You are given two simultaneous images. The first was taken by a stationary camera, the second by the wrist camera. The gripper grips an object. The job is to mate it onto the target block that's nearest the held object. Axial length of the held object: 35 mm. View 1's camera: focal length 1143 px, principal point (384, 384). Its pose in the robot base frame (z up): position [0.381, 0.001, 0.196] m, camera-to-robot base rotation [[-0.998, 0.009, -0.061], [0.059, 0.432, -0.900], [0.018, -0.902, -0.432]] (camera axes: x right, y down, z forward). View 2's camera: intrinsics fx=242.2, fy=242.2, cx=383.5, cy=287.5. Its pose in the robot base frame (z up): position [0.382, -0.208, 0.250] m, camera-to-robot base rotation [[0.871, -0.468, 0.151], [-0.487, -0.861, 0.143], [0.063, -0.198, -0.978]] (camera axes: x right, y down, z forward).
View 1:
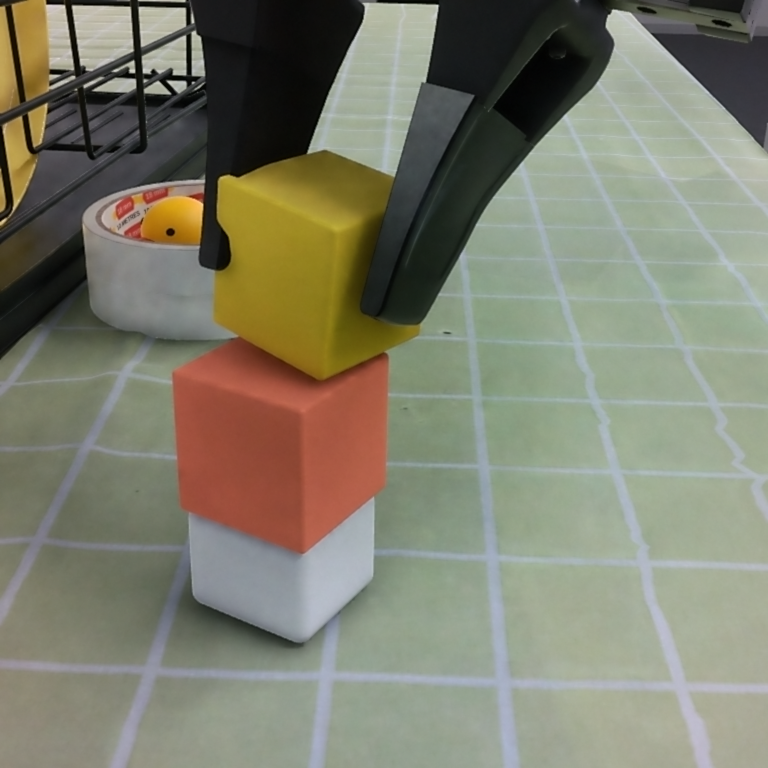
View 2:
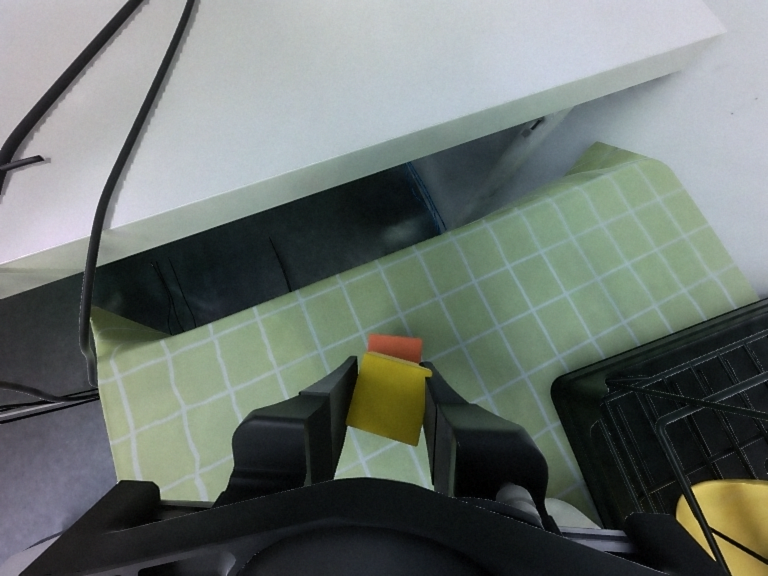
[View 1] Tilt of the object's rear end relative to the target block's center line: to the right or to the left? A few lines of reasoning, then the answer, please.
Leading end at (317, 329)
30 mm back along its center line: (327, 206)
If it were straight, that would be at (316, 202)
The difference has a component of 11.5 px to the right
At about 4.63 px/mm, that's 11.5 / 4.63 = 2.5 mm
Its rear end leans asin(2.5 / 30) = 5° that way, so its leading end points to the left
Final answer: Right
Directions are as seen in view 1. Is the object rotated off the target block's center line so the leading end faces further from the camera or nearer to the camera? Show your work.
If it were straight, the object would be seen about 67° from end-on
It's seen about 62° from end-on
Its rear end leans 67 - 62 = 5° nearer to the camera, so its leading end points further from the camera
Final answer: Further
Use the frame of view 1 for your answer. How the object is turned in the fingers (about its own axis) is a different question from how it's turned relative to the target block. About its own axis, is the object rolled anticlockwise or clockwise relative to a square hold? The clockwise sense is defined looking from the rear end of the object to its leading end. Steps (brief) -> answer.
Across its leading end, its midline runs from (264, 302) to (373, 359)
Square in the fingers, that would run from (254, 307) to (382, 353)
So it's rolled about 12° clockwise
Final answer: Clockwise
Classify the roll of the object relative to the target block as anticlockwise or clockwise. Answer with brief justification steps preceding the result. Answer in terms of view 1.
Across its leading end, its midline runs from (264, 302) to (373, 359)
Matched to the target block, that would run from (256, 306) to (380, 354)
So it's rolled about 9° clockwise
Final answer: Clockwise
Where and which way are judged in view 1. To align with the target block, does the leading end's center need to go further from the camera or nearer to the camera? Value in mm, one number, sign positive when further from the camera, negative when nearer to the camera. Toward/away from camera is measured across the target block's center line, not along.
-9.6
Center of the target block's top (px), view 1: (282, 360)
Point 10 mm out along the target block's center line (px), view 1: (281, 318)
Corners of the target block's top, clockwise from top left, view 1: (168, 370), (266, 318), (391, 351), (301, 410)
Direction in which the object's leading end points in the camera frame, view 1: [-0.11, 0.86, 0.50]
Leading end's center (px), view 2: (391, 385)
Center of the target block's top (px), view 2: (393, 364)
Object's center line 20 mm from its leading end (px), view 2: (390, 392)
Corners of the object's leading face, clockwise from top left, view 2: (371, 350), (425, 365), (412, 423), (356, 406)
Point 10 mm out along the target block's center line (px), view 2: (395, 366)
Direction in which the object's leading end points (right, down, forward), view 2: [0.05, 0.23, 0.97]
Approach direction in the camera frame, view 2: [-0.06, 0.20, 0.98]
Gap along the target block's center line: 3.2 mm
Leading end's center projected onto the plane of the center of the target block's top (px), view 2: (390, 384)
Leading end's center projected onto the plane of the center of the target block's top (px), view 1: (317, 342)
